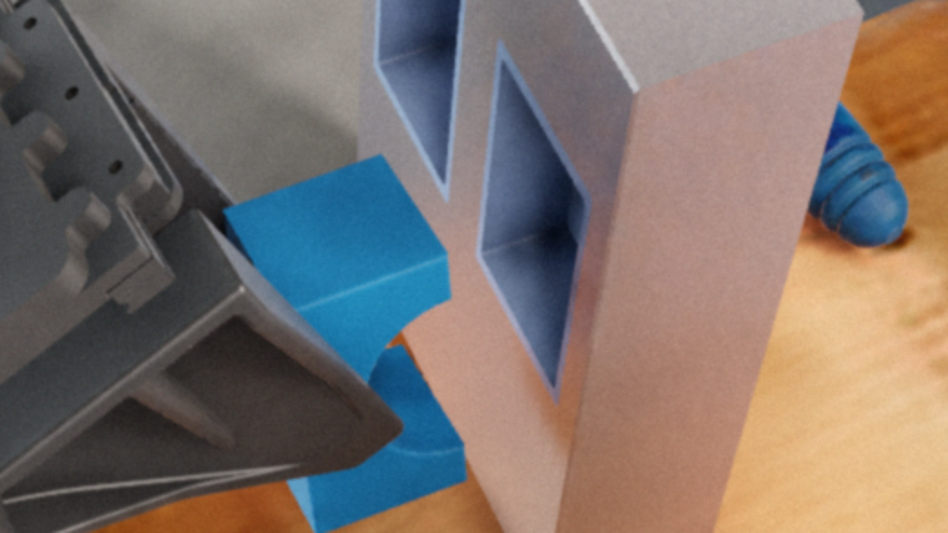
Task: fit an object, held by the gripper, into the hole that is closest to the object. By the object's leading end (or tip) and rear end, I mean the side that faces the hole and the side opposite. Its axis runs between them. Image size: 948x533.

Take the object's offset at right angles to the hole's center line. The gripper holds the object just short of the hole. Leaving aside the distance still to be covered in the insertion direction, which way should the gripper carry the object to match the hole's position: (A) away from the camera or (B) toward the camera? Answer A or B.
B
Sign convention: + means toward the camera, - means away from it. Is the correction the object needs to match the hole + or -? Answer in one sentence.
The correction is +.
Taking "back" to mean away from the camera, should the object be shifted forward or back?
forward
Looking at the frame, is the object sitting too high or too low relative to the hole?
Too low
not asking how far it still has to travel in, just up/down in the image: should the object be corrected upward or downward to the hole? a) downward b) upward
b
